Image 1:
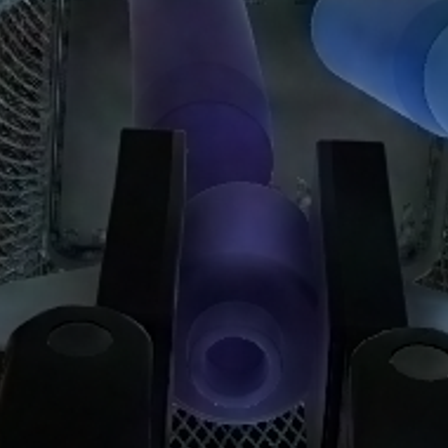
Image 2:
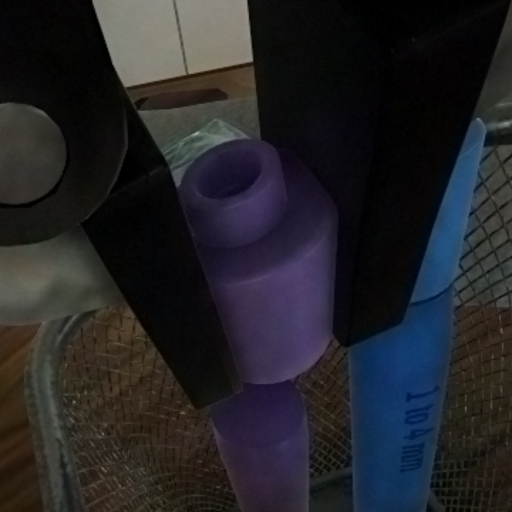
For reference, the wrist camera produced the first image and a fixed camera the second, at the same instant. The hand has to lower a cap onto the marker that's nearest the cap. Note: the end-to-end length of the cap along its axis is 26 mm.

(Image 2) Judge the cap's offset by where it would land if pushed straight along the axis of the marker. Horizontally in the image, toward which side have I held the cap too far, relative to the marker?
The right.

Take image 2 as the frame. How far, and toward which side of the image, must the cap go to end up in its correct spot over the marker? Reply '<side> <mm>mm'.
left 2.6mm

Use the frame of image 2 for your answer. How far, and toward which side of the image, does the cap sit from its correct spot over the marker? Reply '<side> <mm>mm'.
right 2.6mm

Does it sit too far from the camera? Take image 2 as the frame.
No.

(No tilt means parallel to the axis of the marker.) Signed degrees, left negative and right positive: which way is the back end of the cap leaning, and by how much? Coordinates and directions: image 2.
-5°

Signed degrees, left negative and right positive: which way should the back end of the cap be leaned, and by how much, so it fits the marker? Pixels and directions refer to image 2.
+5°

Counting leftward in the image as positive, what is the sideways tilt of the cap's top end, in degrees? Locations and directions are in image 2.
5°

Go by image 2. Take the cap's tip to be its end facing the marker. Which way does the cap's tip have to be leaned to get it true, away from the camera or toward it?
Toward

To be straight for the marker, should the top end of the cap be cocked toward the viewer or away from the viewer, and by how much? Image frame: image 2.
Away from the viewer, 3°

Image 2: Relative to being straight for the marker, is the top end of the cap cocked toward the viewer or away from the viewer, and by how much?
Toward the viewer, 3°
